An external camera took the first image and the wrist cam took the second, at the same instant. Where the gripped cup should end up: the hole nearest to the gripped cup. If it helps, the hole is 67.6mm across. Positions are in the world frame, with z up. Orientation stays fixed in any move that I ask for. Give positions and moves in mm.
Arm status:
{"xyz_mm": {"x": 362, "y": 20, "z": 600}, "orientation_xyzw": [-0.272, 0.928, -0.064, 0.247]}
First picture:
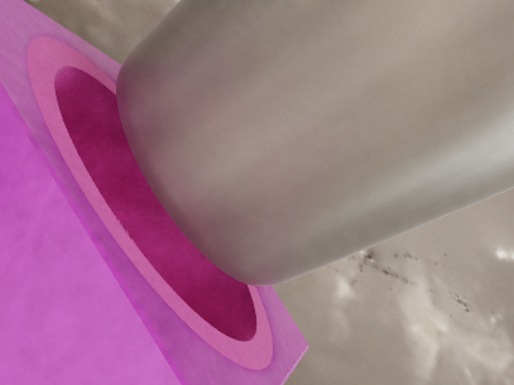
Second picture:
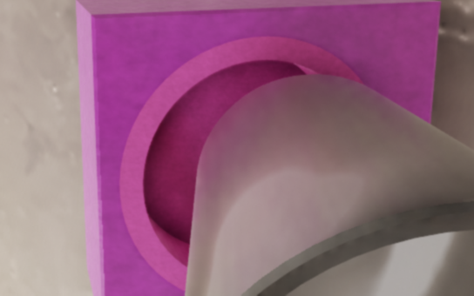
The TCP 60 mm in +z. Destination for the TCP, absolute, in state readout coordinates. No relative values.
{"x": 362, "y": 20, "z": 660}
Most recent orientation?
[-0.272, 0.928, -0.064, 0.247]
